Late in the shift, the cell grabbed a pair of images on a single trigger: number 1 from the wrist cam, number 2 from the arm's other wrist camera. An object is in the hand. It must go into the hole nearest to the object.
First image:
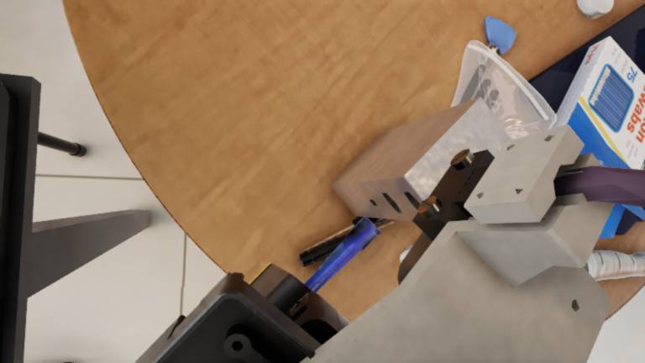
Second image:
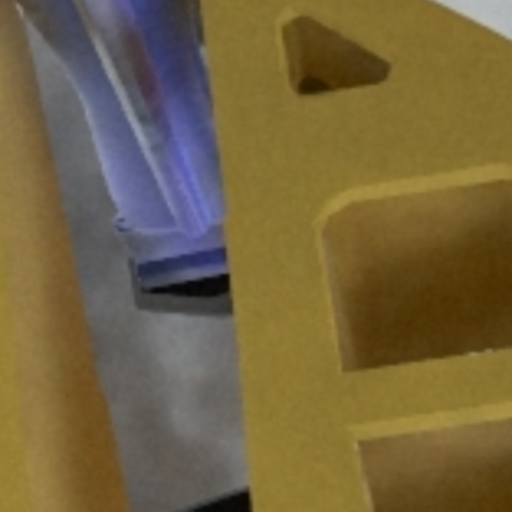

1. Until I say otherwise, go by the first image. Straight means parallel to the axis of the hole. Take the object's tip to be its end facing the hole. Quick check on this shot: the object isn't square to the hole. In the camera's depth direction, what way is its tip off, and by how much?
Toward the camera, 16.8°
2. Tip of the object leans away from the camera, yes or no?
No
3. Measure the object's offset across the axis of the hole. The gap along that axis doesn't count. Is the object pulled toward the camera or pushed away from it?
pushed
